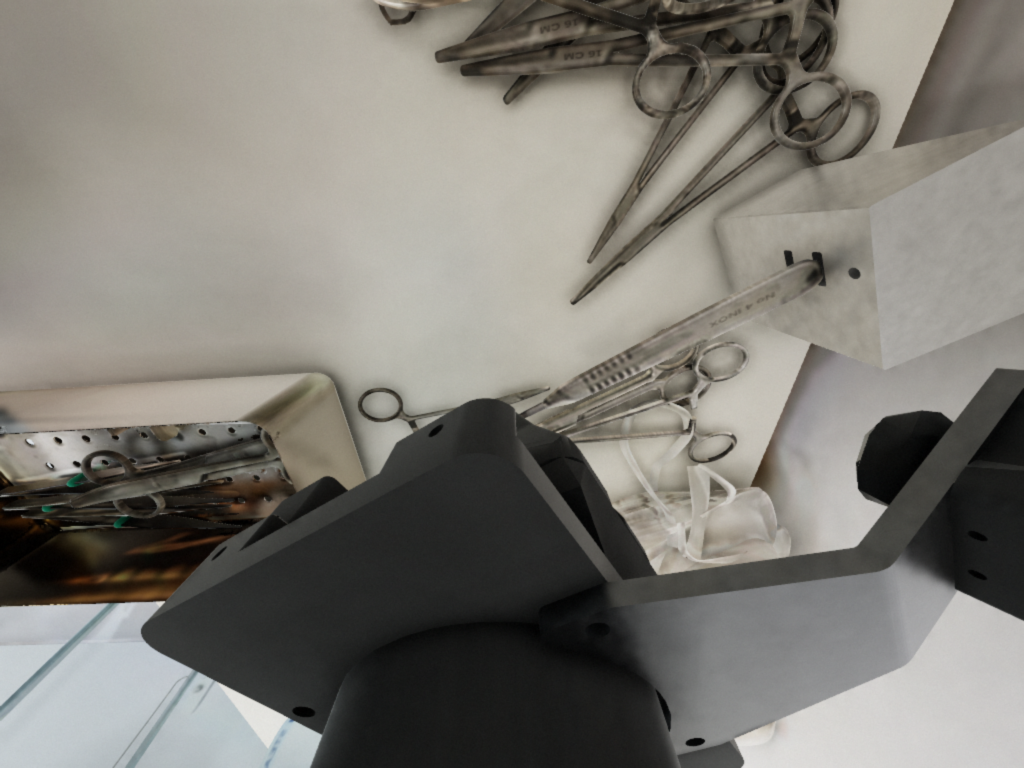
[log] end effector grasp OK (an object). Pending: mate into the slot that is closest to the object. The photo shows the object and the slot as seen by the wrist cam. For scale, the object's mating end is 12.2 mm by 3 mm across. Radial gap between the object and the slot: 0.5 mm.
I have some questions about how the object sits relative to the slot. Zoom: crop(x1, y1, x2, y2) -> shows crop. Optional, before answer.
crop(680, 200, 860, 380)
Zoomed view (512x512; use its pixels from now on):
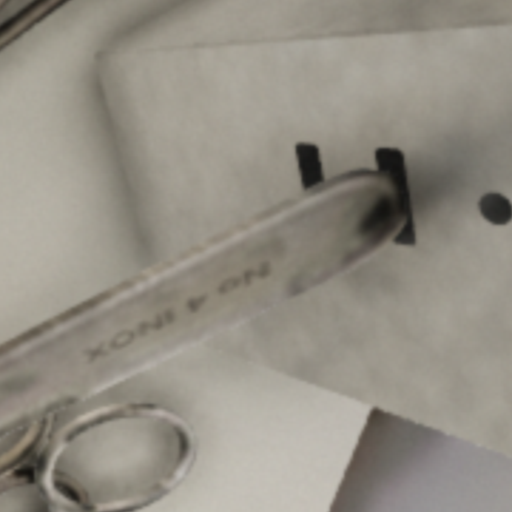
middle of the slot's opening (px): [395, 197]
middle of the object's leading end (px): [397, 195]
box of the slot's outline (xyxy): [374, 147, 417, 247]
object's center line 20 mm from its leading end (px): [223, 281]
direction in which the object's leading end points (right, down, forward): [0.85, -0.45, -0.29]
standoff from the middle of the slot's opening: 1 mm
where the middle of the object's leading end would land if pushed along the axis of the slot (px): [408, 190]
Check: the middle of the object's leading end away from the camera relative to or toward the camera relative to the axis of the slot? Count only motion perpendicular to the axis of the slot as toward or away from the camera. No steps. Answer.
toward
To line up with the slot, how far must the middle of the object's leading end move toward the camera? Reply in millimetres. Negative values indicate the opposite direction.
-2
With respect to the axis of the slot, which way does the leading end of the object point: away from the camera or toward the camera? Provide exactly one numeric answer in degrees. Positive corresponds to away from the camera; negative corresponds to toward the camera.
-4
